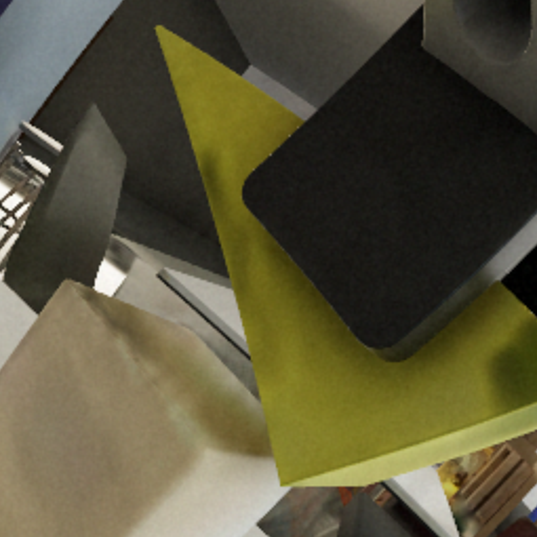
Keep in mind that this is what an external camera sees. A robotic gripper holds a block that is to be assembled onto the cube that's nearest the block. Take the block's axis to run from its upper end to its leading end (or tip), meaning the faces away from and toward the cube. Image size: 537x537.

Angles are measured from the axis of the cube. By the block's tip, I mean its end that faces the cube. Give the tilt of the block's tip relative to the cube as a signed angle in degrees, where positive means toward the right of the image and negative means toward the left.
-25°
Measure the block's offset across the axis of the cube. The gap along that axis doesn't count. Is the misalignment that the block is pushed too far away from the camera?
Yes
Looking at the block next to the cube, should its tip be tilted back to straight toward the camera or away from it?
Its tip should be tilted back toward the camera.
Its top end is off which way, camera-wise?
Toward the camera.
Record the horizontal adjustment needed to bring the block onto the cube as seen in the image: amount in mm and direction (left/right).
3.5 mm right
